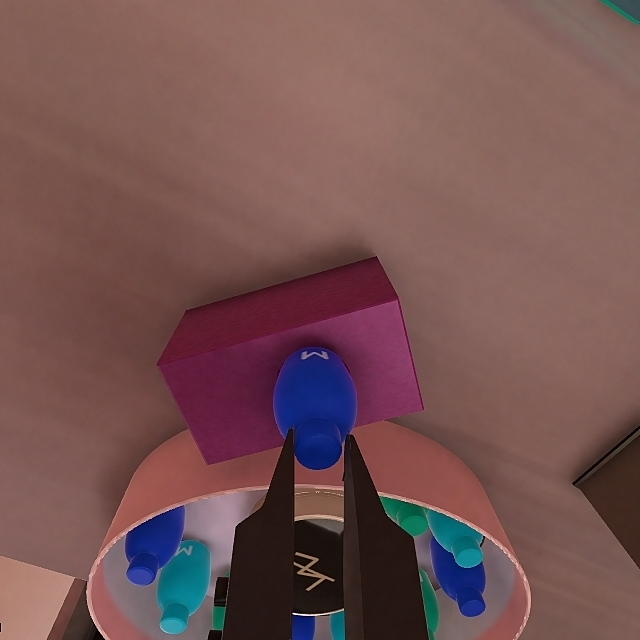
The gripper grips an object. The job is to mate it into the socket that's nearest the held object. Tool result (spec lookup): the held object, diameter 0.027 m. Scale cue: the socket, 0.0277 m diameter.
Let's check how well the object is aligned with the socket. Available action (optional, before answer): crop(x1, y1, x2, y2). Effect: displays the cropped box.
crop(240, 310, 430, 500)
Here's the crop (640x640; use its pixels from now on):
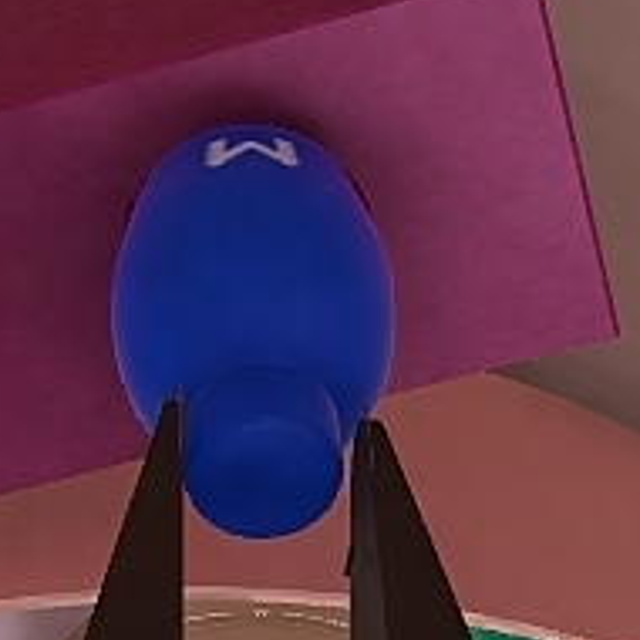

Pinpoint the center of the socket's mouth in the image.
x=248, y=249

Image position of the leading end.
x=246, y=216

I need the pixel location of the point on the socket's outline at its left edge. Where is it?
x=118, y=257

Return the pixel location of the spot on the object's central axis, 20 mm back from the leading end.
x=254, y=329

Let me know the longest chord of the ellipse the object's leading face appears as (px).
222 px

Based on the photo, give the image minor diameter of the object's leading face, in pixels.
189 px

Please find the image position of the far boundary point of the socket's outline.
x=254, y=355

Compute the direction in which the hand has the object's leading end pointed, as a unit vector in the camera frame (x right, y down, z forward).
[-0.05, -0.42, 0.90]

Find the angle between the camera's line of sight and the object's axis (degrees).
32°

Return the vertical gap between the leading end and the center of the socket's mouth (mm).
1.2 mm

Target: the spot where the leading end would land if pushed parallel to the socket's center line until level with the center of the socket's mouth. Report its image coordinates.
x=246, y=210

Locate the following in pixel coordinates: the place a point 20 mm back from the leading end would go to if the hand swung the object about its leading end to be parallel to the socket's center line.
x=253, y=327

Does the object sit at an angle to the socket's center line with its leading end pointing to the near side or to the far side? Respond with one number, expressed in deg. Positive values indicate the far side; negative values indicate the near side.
-1

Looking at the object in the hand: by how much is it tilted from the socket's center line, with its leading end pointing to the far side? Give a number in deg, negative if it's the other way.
-1

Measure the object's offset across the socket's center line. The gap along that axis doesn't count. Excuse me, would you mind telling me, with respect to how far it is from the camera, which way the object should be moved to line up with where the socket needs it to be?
Farther from the camera

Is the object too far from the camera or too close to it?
Too close to the camera, by 4.8 mm.

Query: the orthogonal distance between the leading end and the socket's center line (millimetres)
4.8 mm
